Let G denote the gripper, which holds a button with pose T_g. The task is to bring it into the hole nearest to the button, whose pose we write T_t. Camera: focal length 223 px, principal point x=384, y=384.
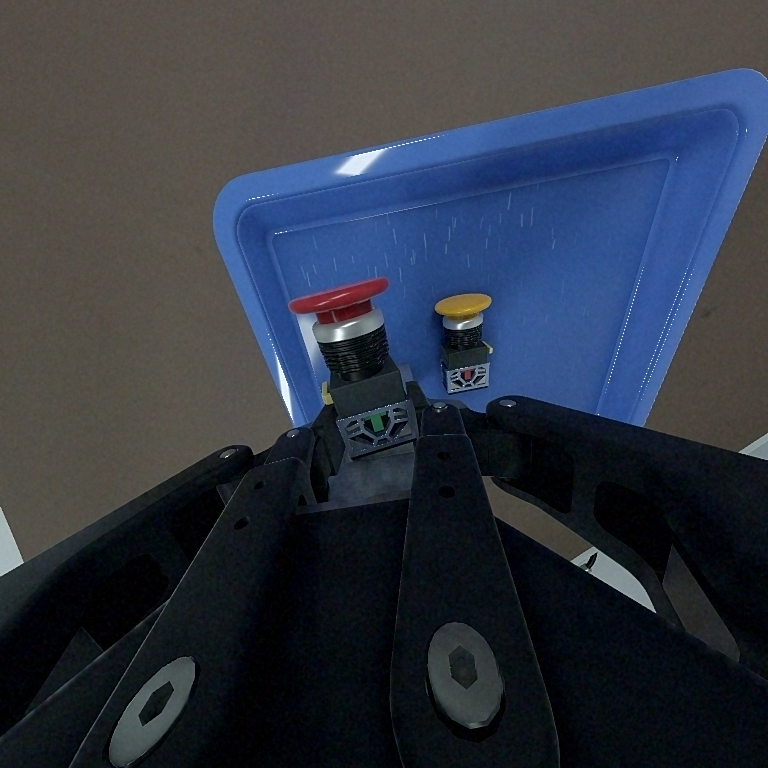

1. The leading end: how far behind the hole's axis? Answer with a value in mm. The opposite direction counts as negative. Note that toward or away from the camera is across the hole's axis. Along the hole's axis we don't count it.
1.6

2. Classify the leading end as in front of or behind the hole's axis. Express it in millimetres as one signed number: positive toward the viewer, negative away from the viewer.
-1.6

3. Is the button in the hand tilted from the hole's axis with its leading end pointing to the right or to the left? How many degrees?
Right, 1°

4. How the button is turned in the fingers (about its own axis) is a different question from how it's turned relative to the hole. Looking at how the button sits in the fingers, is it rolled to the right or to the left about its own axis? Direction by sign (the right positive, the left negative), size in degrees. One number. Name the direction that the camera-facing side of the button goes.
8

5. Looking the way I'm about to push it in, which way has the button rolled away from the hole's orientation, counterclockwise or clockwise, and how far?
Counterclockwise, 10°.

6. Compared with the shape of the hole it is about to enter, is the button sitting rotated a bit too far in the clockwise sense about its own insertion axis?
No

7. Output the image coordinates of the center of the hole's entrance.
x=378, y=441

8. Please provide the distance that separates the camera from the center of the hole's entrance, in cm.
12.4 cm

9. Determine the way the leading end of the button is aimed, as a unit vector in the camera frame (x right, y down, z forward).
[0.22, 0.86, 0.45]

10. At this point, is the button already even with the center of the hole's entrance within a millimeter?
Yes

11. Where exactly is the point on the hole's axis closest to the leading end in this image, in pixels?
x=378, y=440

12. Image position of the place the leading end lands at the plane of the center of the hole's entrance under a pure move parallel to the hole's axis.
x=382, y=438
